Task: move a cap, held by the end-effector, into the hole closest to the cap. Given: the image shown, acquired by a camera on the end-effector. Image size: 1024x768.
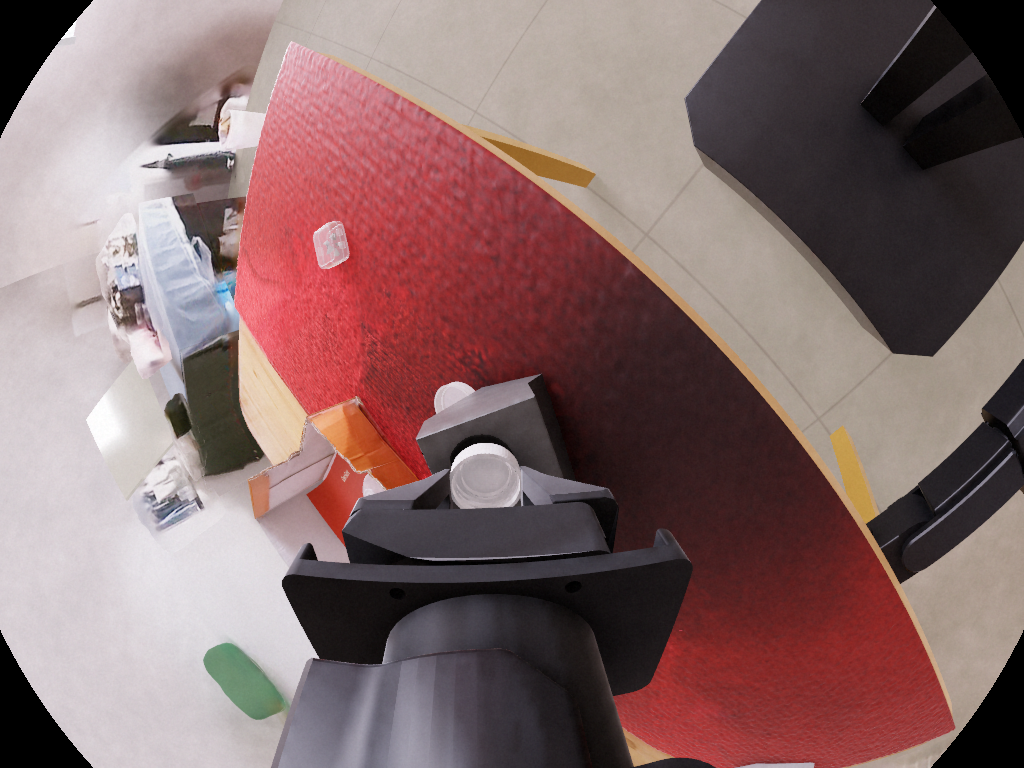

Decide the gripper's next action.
Tilt the cap's back end 6° toward the viewer, pivoting on its leading end. Move the cap 1.7 mm to the left and 2.1 mm away from the viewer. Then push it straight in.
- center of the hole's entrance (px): (482, 465)
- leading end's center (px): (485, 471)
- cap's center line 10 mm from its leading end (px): (485, 482)
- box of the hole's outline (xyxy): [449, 434, 515, 494]
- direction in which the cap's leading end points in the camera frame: [-0.07, -0.30, 0.95]
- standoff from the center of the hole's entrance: 12.8 mm
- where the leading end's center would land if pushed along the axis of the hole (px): (485, 461)
